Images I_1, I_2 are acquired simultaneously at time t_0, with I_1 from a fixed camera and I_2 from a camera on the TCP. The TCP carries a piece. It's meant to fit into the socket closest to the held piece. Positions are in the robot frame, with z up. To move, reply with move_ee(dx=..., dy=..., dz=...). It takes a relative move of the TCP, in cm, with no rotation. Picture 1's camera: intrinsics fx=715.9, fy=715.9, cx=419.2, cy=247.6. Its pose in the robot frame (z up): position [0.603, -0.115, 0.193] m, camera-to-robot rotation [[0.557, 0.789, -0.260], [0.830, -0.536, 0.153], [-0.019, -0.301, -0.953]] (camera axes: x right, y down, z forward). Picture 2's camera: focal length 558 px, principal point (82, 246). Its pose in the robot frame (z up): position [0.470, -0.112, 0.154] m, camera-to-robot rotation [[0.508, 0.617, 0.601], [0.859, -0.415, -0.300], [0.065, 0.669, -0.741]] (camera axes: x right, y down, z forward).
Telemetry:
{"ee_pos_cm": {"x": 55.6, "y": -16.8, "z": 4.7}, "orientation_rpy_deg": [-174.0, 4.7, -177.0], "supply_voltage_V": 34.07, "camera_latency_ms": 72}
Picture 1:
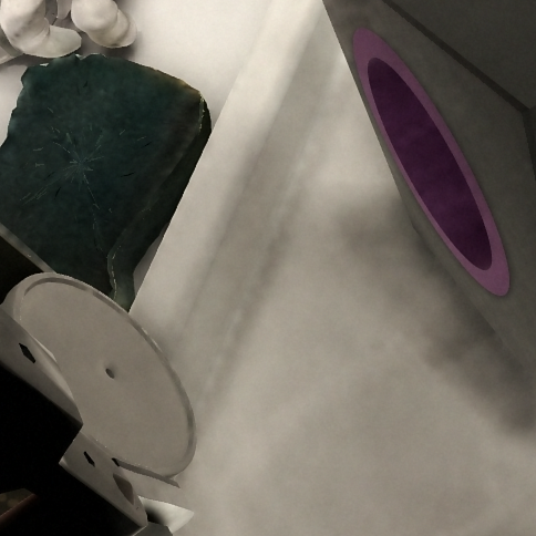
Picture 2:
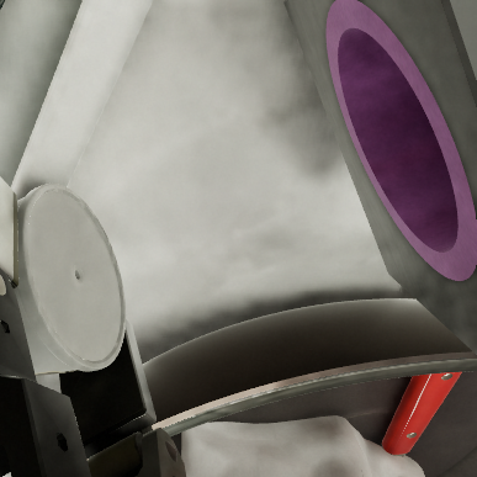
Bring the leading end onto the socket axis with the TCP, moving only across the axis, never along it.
move_ee(dx=-0.4, dy=0.0, dz=0.3)
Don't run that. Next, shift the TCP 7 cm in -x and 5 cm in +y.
move_ee(dx=-7.0, dy=5.0, dz=0.0)
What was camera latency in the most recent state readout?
72 ms
